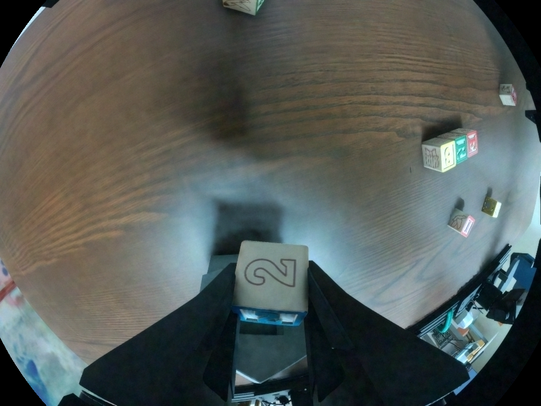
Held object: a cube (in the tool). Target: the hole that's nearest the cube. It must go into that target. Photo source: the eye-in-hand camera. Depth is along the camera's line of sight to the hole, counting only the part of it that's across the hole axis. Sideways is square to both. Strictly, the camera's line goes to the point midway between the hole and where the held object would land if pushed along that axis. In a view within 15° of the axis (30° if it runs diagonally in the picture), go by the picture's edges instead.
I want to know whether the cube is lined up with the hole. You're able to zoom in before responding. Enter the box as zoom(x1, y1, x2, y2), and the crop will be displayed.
zoom(200, 270, 310, 380)
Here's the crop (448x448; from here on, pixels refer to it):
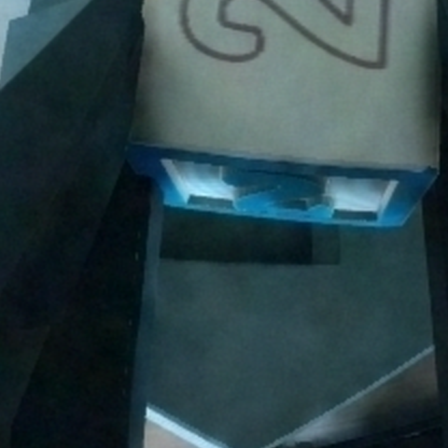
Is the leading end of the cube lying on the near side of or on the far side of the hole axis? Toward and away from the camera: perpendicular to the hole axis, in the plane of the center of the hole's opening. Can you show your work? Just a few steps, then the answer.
Leading end at (289, 107), hole at (244, 174)
Gap along the axis ≈ 36.4 mm
Pushed straight in, it lands at (239, 187)
Its miss has a component of 14.0 px to the near side
Scale that way ≈ 5.53 px/mm
Offset = 14.0 / 5.53 = 2.5 mm
Answer: near side
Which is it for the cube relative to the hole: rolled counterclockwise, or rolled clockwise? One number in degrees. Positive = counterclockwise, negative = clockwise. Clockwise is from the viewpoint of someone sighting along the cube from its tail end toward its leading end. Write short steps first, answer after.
Across its leading end, its midline runs from (175, 95) to (405, 116)
Matched to the hole, that would run from (174, 107) to (405, 103)
So it's rolled about 7° clockwise
Answer: -7
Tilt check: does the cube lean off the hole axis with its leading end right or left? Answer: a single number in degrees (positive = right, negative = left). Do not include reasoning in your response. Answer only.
9
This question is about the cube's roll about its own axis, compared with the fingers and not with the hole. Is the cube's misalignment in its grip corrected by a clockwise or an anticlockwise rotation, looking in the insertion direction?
Anticlockwise
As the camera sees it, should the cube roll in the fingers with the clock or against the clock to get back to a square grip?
against the clock
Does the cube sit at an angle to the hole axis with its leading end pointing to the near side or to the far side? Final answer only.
far side
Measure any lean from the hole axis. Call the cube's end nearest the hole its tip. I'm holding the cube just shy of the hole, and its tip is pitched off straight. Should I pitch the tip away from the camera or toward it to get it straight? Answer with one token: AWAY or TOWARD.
TOWARD
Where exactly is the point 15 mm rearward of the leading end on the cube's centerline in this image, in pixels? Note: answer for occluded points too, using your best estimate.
(290, 67)
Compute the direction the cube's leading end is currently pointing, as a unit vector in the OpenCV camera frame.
[0.00, 0.69, 0.72]
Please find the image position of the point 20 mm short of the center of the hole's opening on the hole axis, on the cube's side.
(269, 134)
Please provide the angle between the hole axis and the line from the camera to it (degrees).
21
